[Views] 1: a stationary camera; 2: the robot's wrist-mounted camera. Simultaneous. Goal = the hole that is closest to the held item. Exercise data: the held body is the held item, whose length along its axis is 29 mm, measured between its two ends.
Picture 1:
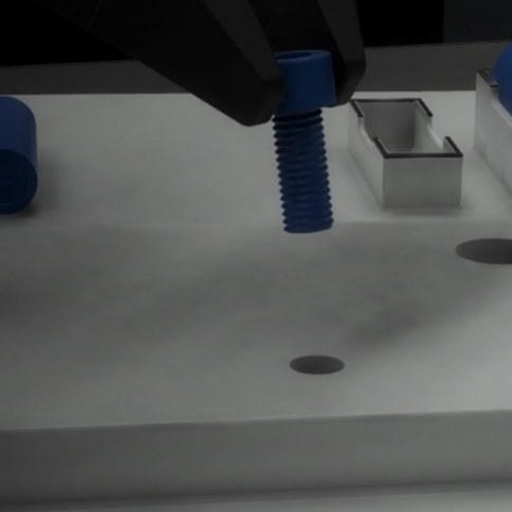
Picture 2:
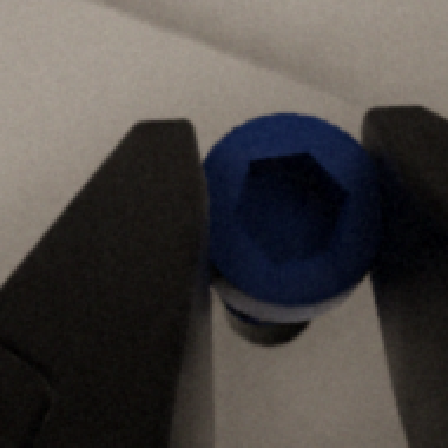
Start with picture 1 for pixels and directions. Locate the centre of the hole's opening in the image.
[317, 364]
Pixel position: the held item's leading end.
[309, 228]
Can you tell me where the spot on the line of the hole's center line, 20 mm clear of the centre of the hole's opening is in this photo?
[319, 248]
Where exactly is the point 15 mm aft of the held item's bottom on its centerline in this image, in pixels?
[299, 138]
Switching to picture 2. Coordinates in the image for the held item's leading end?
[263, 274]
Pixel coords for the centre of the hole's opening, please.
[267, 298]
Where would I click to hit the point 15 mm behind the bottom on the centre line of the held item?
[276, 242]
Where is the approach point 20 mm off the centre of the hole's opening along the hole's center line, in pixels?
[268, 233]
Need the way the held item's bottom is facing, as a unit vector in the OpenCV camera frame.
[0.02, 0.36, 0.93]
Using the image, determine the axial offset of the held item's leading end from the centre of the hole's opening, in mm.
22.2
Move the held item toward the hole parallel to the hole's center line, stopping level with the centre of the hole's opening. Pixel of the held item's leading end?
[263, 342]
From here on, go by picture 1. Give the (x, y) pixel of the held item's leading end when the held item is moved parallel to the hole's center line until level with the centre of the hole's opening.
[306, 355]
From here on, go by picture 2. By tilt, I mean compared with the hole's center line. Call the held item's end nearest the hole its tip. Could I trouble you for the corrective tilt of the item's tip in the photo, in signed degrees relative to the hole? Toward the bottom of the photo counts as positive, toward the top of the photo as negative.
+8°
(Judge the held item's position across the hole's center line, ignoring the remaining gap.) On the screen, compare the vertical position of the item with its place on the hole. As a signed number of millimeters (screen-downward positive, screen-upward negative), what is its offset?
+4.3 mm
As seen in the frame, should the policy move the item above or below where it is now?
Above
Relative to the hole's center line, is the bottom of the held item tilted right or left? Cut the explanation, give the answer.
left
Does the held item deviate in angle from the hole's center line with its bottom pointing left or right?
left
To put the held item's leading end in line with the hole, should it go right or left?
right
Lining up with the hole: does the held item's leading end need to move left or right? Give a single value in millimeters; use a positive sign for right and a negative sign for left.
0.6
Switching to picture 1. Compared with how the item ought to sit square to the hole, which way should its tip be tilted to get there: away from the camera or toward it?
Away from the camera
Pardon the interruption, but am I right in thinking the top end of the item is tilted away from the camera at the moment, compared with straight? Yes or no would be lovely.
Yes
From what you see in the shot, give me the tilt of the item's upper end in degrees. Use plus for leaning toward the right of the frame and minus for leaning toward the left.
-7°
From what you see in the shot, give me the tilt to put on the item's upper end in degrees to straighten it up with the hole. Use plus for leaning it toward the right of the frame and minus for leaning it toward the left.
7°
